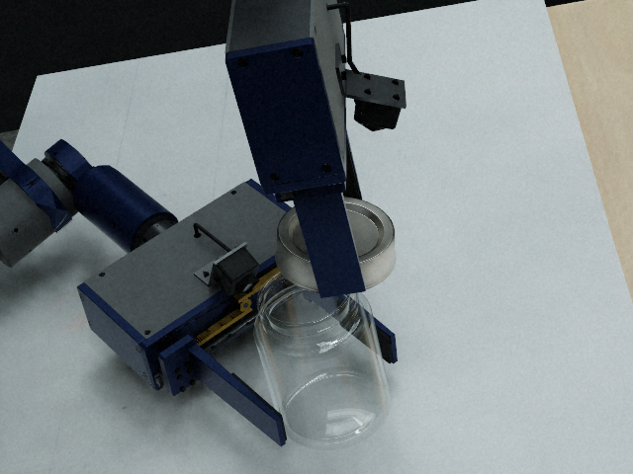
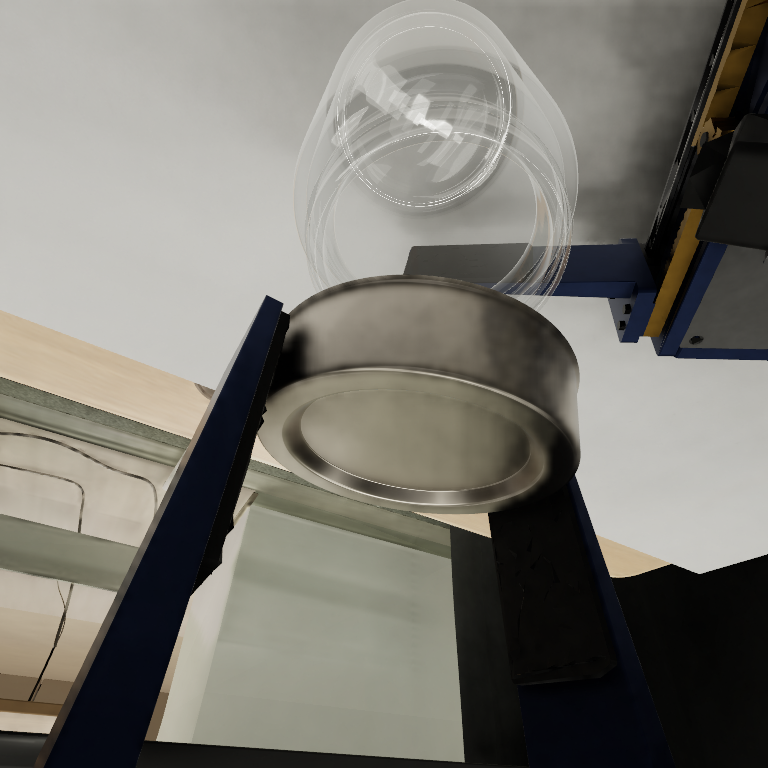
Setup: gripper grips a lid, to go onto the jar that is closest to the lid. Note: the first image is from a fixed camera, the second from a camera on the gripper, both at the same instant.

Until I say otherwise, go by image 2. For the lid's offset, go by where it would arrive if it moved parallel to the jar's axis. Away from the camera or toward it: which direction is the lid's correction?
Toward the camera.

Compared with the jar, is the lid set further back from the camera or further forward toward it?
Further back

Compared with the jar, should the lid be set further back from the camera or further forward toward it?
Further forward

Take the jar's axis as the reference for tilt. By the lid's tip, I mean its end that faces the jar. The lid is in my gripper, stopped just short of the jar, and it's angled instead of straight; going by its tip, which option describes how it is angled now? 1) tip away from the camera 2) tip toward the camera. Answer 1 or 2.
2

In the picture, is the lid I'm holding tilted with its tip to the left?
No

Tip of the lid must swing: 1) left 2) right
1

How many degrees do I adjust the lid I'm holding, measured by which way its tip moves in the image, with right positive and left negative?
-7°

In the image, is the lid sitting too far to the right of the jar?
No

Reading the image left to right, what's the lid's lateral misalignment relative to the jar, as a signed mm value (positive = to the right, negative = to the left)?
-5.5 mm
